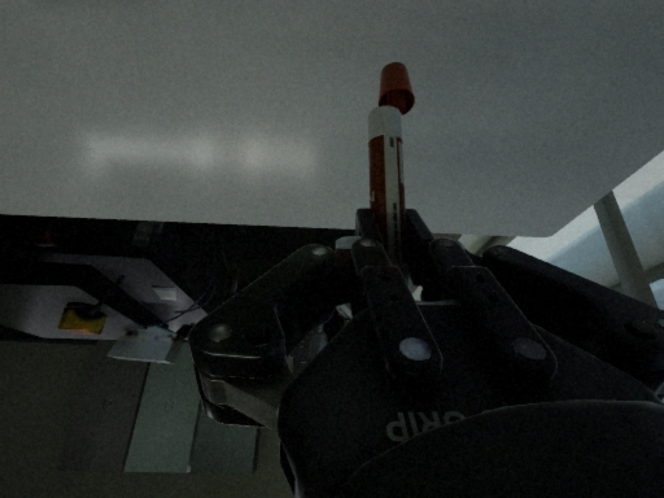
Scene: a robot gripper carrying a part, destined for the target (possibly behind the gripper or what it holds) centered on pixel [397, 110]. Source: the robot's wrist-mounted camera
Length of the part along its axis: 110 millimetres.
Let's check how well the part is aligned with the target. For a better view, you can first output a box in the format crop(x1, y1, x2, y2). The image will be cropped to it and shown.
crop(330, 60, 460, 190)
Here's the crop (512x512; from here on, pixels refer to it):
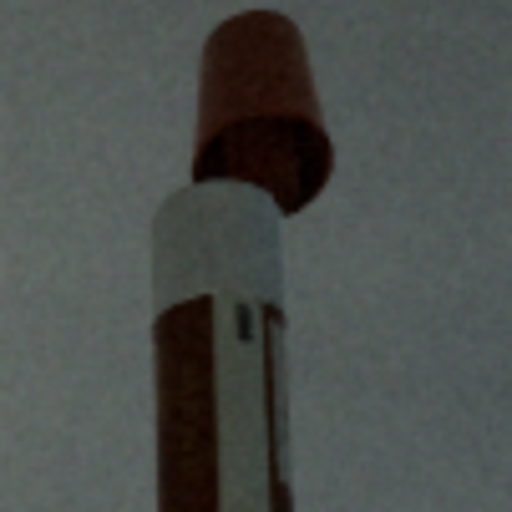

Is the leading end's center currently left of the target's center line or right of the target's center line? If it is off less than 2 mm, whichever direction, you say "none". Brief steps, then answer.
Leading end at (214, 220), target at (264, 199)
Gap along the axis ≈ 2.4 mm
Pushed straight on, it lands at (213, 207)
Its miss has a component of 51.7 px left
Scale that way ≈ 7.62 px/mm
Offset = 51.7 / 7.62 = 6.8 mm
=> Left

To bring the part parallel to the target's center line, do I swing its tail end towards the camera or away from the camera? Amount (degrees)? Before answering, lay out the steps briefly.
If it were straight, the part would be seen about 43° from end-on
It's seen about 54° from end-on
Its tail end leans 54 - 43 = 11° away from the camera, so its leading end points towards the camera
=> 11 degrees towards

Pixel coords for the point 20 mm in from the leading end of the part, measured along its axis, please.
(218, 353)

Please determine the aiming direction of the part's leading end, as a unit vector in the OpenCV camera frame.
[0.01, -0.96, 0.26]

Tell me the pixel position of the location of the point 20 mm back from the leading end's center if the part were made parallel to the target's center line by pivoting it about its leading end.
(221, 334)
